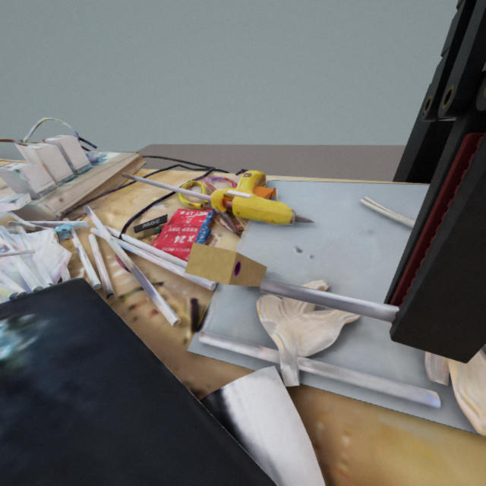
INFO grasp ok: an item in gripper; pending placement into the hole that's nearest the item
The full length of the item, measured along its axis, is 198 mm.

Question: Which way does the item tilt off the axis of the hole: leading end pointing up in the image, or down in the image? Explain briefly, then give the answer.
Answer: Leading end at (261, 284)
50 mm back along its center line: (373, 309)
If it were straight, that would be at (371, 313)
The difference has a component of 4.5 px up in the image
At about 2.37 px/mm, that's 4.5 / 2.37 = 1.9 mm
Its back end leans asin(1.9 / 50) = 2° that way, so its leading end points down in the image
=> down
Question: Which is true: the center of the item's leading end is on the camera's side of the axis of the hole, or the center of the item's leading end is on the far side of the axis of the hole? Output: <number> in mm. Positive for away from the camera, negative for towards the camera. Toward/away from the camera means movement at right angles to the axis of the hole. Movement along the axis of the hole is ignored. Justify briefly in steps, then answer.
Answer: Leading end at (261, 284), hole at (237, 268)
Gap along the axis ≈ 17.6 mm
Pushed straight in, it lands at (231, 276)
Its miss has a component of 4.1 px towards the camera
Scale that way ≈ 0.63 px/mm
Offset = 4.1 / 0.63 = 6.5 mm
=> -6.5
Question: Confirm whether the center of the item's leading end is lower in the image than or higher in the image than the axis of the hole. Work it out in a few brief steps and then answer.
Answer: Leading end at (261, 284), hole at (237, 268)
Gap along the axis ≈ 17.6 mm
Pushed straight in, it lands at (231, 276)
Its miss has a component of 9.5 px down in the image
Scale that way ≈ 1.8 px/mm
Offset = 9.5 / 1.8 = 5.3 mm
=> lower
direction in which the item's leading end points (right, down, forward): [-0.91, -0.14, 0.38]
